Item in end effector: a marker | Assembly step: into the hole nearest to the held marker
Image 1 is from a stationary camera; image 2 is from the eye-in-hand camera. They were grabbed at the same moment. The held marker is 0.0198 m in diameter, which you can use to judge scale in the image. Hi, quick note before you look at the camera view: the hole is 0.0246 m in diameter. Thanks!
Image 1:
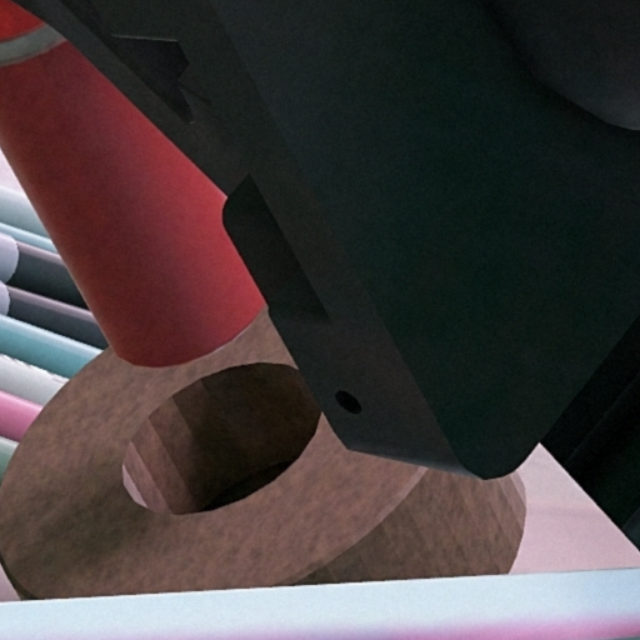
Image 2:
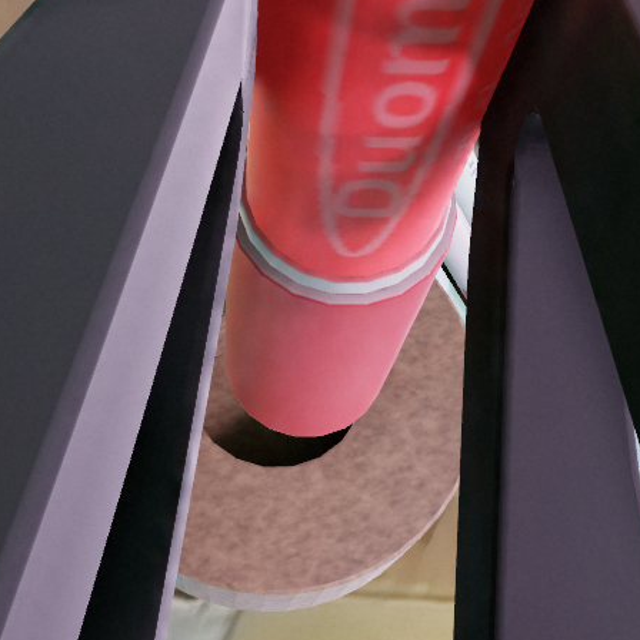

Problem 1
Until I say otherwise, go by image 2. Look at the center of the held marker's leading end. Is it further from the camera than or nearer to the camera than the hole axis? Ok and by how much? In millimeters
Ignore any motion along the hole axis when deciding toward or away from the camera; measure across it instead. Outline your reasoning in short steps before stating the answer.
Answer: Image 2: leading end at [304, 360], hole at [276, 380]
Image 1: leading end at [193, 312], hole at [221, 437]
Let g be the gap along the axis, d the offset away from image 2's camera, and s the offset to the right in image 2
s ≈ 3.2 mm
In image 2 it looks 3.0 mm out along the axis: 0.31 g + 0.95 d - 0.03 s = 3.0
In image 1 it looks 13.6 mm out along the axis: 0.81 g + 0.52 d + 0.27 s = 13.6
Solving: g = 17.2 mm, d = -2.4 mm
So: Nearer, 2.4 mm
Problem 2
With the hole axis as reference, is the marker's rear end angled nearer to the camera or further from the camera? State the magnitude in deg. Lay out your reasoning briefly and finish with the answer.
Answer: Leading end at [304, 360]
50 mm back along its center line: [351, 161]
If it were straight, that would be at [353, 156]
The difference has a component of 4.8 px nearer to the camera
At about 10.79 px/mm, that's 4.8 / 10.79 = 0.4 mm
Its rear end leans asin(0.4 / 50) = 0° that way
So: 0°
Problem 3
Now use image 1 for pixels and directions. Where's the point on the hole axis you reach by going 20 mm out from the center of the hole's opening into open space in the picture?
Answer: [150, 308]
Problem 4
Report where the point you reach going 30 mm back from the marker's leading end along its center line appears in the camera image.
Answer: [83, 107]
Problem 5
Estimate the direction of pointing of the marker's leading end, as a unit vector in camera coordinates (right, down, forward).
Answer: [0.40, 0.74, 0.54]
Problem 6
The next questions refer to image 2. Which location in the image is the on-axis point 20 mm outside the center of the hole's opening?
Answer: [285, 330]
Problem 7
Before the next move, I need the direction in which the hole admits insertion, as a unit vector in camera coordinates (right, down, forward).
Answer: [-0.08, 0.40, 0.91]
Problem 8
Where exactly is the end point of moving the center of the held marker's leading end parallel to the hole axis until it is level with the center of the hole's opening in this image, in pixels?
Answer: [295, 401]
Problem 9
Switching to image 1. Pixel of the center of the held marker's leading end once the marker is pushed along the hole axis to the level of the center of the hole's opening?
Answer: [253, 423]
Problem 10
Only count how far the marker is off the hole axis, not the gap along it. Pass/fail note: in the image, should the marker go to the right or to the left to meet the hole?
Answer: To the left
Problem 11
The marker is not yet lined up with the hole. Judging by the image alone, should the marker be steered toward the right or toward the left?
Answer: Toward the left
